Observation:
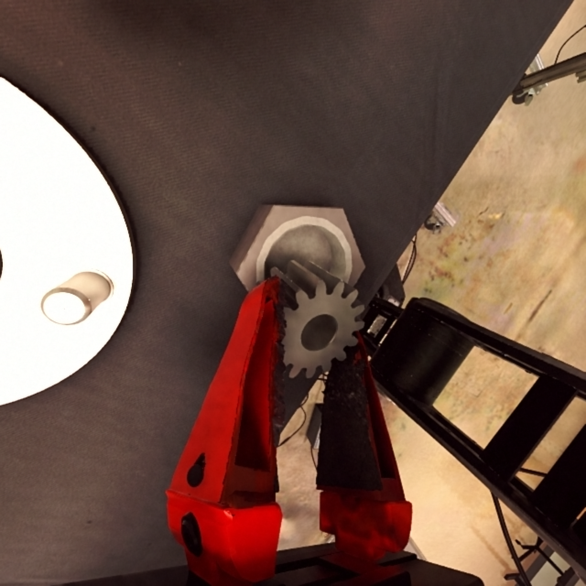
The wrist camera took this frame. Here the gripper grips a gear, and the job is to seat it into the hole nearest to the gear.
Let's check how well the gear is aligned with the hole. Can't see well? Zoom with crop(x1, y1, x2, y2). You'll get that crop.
crop(180, 160, 440, 420)
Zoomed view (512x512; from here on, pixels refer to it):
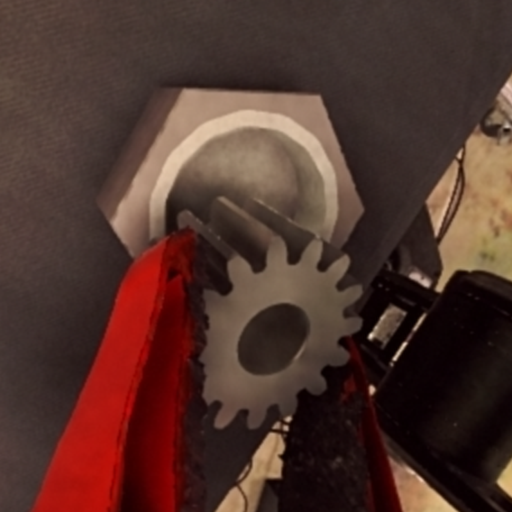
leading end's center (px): [220, 284]
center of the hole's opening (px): [249, 216]
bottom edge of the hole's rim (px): [248, 298]
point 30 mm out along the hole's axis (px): [310, 251]
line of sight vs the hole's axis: 27.1°
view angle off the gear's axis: 35.9°
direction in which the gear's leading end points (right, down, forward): [-0.41, -0.39, 0.83]
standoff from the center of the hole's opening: 9.9 mm
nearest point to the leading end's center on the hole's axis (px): [266, 226]
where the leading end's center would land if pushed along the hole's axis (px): [207, 270]
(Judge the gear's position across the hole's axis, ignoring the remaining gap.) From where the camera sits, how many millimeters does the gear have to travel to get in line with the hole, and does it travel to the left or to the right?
11.3 mm, to the right
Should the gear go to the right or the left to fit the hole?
It should go to the right.
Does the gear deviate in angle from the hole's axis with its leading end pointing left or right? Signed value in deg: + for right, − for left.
-3.7
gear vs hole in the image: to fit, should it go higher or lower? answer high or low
high
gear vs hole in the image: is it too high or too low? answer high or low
low
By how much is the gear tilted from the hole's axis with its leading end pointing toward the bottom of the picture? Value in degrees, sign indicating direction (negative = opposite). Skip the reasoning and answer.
-5.7
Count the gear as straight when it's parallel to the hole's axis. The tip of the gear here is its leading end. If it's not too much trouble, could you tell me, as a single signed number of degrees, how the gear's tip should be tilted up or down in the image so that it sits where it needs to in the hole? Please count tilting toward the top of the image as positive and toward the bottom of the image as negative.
-5.7°
